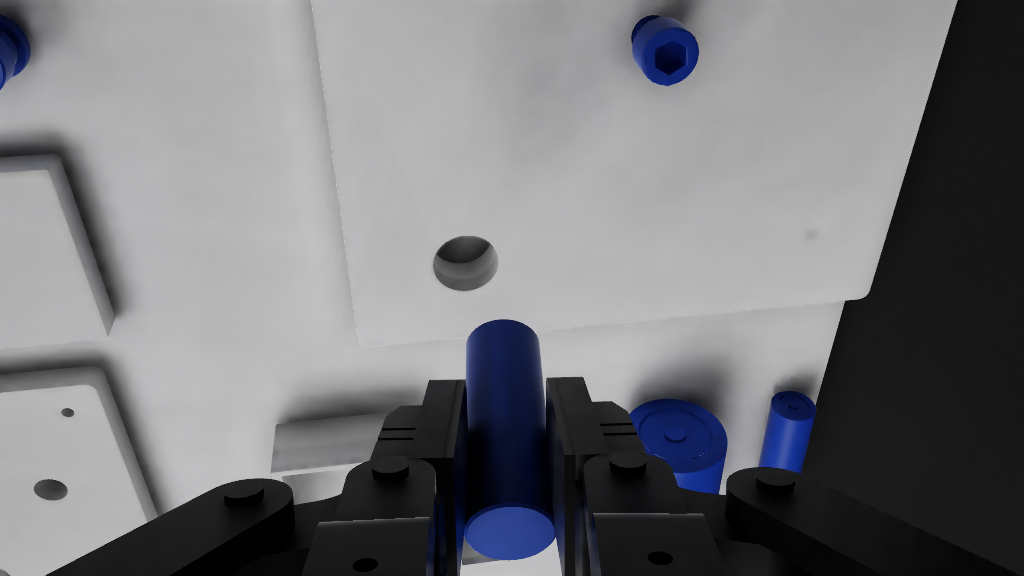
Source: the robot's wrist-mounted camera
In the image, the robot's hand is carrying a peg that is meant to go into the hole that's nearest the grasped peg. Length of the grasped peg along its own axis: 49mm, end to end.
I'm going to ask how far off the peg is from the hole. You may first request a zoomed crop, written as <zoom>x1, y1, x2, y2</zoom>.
<zoom>250, 56, 770, 576</zoom>
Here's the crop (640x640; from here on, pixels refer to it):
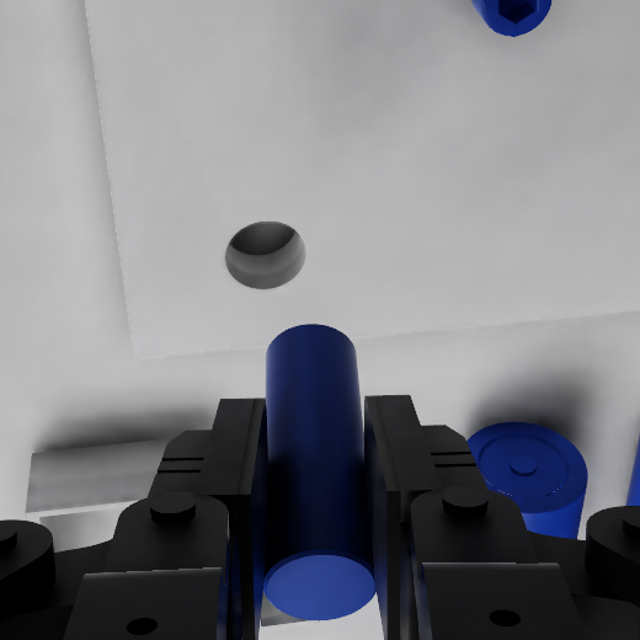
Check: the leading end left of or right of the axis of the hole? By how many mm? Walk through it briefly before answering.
Leading end at [311, 356], hole at [266, 256]
Gap along the axis ≈ 41.6 mm
Pushed straight in, it lands at [283, 233]
Its miss has a component of 21.2 px right
Scale that way ≈ 4.7 px/mm
Offset = 21.2 / 4.7 = 4.5 mm
Final answer: 4.5 mm right
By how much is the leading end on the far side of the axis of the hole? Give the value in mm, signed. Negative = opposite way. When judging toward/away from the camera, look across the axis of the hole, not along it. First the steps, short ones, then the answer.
Leading end at [311, 356], hole at [266, 256]
Gap along the axis ≈ 41.6 mm
Pushed straight in, it lands at [283, 233]
Its miss has a component of 18.2 px closer to the camera
Scale that way ≈ 3.93 px/mm
Offset = 18.2 / 3.93 = 4.6 mm
Final answer: -4.6
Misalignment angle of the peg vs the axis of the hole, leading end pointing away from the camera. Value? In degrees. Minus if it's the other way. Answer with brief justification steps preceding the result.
Leading end at [311, 356]
30 mm back along its center line: [316, 485]
If it were straight, that would be at [338, 477]
The difference has a component of 3.9 px farther from the camera
At about 4.5 px/mm, that's 3.9 / 4.5 = 0.9 mm
Its rear end leans asin(0.9 / 30) = 2° that way, so its leading end points closer to the camera
Final answer: -2
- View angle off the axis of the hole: 34°
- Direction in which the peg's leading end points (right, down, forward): [-0.04, -0.61, 0.79]
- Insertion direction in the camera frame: [-0.15, -0.57, 0.81]
